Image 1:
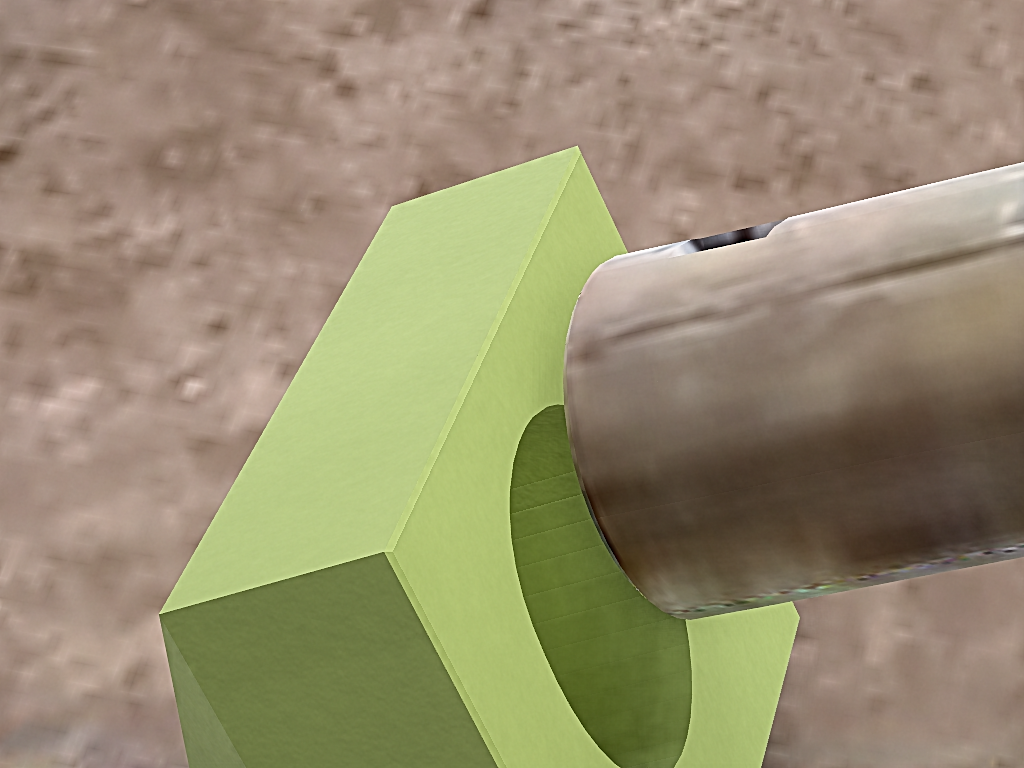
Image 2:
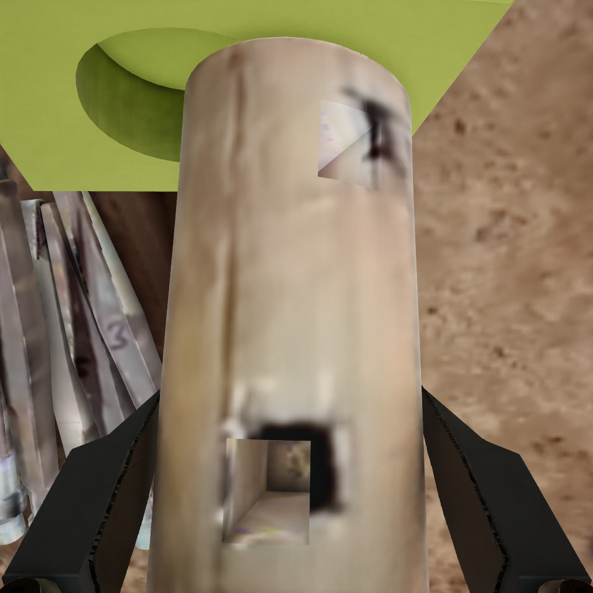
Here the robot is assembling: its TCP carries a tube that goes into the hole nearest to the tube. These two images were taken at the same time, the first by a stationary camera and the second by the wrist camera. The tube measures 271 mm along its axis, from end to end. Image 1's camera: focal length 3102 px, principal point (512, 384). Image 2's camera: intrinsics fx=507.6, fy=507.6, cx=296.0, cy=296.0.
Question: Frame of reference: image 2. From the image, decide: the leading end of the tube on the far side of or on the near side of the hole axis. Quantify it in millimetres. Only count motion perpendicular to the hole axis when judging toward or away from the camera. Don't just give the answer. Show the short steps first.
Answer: Image 2: leading end at (293, 111), hole at (190, 109)
Image 1: leading end at (648, 441), hole at (605, 593)
Let g be the gap along the axis, d the offset away from image 2's camera, and s the offset to the right in image 2
s ≈ 29.8 mm
In image 2 it looks -0.1 mm out along the axis: 0.84 g + 0.55 d - 0.06 s = -0.1
In image 1 it looks -23.2 mm across the axis (down is positive): 0.81 d - 0.58 s = -23.2
Solving: g = 6.8 mm, d = -7.3 mm
Final answer: Near side, 7.3 mm

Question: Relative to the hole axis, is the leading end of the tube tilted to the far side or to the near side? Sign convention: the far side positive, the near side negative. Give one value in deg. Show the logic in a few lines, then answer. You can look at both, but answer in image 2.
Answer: Leading end at (293, 111)
50 mm back along its center line: (289, 281)
If it were straight, that would be at (309, 280)
The difference has a component of 0.9 px to the far side
At about 1.0 px/mm, that's 0.9 / 1.0 = 0.9 mm
Its rear end leans asin(0.9 / 50) = 1° that way, so its leading end points to the near side
Final answer: -1

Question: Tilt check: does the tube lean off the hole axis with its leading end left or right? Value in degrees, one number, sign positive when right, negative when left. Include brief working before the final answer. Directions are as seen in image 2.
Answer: Leading end at (293, 111)
50 mm back along its center line: (289, 281)
If it were straight, that would be at (309, 280)
The difference has a component of 19.4 px left
At about 3.76 px/mm, that's 19.4 / 3.76 = 5.2 mm
Its rear end leans asin(5.2 / 50) = 6° that way, so its leading end points right
Final answer: 6
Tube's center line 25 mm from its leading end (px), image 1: (780, 415)
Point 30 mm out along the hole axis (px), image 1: (771, 549)
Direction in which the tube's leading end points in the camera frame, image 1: [-0.87, 0.19, 0.46]
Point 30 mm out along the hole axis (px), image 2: (194, 203)
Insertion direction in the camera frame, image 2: [-0.08, -0.97, 0.22]
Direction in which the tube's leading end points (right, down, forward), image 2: [0.02, -0.98, 0.21]
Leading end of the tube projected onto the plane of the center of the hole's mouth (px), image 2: (291, 91)
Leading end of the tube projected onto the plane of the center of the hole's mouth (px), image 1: (613, 451)

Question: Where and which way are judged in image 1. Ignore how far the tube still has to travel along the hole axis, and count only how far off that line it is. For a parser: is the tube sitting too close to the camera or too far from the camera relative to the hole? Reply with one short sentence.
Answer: It is too far from the camera.
